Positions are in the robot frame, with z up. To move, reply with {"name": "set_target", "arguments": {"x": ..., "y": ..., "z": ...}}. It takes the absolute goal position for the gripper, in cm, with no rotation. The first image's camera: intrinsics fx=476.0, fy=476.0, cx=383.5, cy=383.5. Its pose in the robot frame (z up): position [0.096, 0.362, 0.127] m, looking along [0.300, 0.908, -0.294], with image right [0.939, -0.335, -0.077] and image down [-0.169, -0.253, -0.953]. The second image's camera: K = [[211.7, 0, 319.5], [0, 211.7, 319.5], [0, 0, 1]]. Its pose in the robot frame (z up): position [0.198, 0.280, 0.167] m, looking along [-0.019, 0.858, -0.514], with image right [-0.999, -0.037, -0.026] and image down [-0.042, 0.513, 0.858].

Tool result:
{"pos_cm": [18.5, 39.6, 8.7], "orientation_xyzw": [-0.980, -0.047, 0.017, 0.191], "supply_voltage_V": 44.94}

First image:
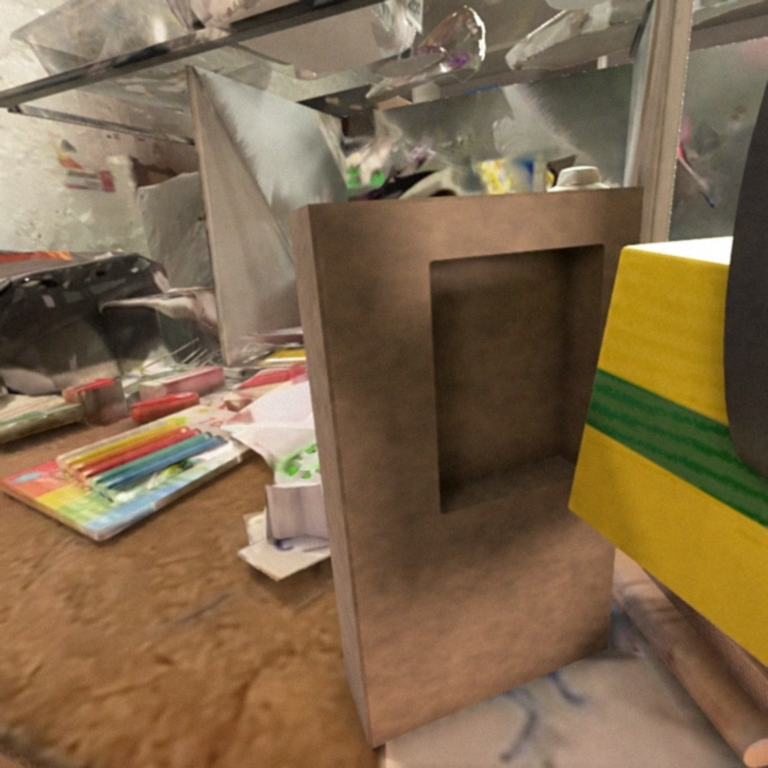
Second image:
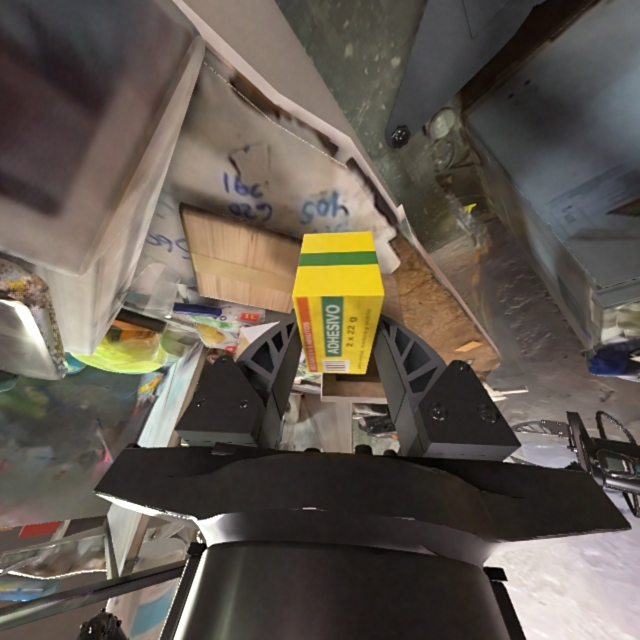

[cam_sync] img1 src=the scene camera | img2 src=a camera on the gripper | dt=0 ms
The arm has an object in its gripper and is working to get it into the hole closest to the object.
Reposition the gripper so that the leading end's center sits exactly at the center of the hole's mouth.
{"name": "set_target", "arguments": {"x": 16.2, "y": 41.3, "z": 8.5}}
